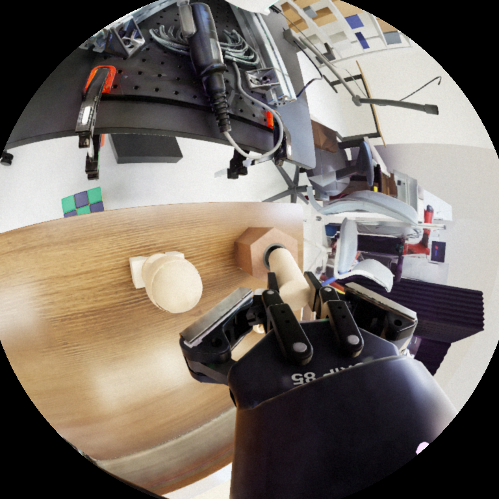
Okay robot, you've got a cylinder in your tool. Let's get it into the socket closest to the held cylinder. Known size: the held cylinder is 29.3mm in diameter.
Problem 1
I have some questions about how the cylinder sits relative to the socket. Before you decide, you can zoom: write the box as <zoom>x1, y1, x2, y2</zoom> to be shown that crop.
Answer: <zoom>250, 210, 380, 340</zoom>
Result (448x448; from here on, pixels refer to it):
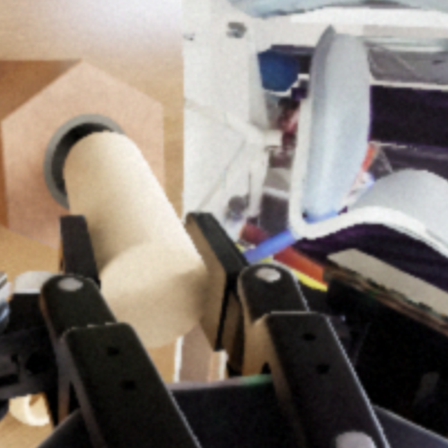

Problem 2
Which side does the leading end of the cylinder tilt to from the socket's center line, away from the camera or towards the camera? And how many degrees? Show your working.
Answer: Leading end at (103,169)
50 mm back along its center line: (125,227)
If it were straight, that would be at (184,195)
The difference has a component of 38.3 px towards the camera
At about 2.74 px/mm, that's 38.3 / 2.74 = 14.0 mm
Its rear end leans asin(14.0 / 50) = 16° that way, so its leading end points away from the camera
So: 16° away
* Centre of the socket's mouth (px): (89,163)
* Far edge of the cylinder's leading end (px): (138,184)
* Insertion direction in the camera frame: [-0.33, -0.10, 0.94]
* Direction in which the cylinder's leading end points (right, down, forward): [0.03, -0.29, 0.96]
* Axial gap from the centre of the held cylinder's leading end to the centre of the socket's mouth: 10.6 mm
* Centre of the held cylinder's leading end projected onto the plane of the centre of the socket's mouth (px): (90,165)
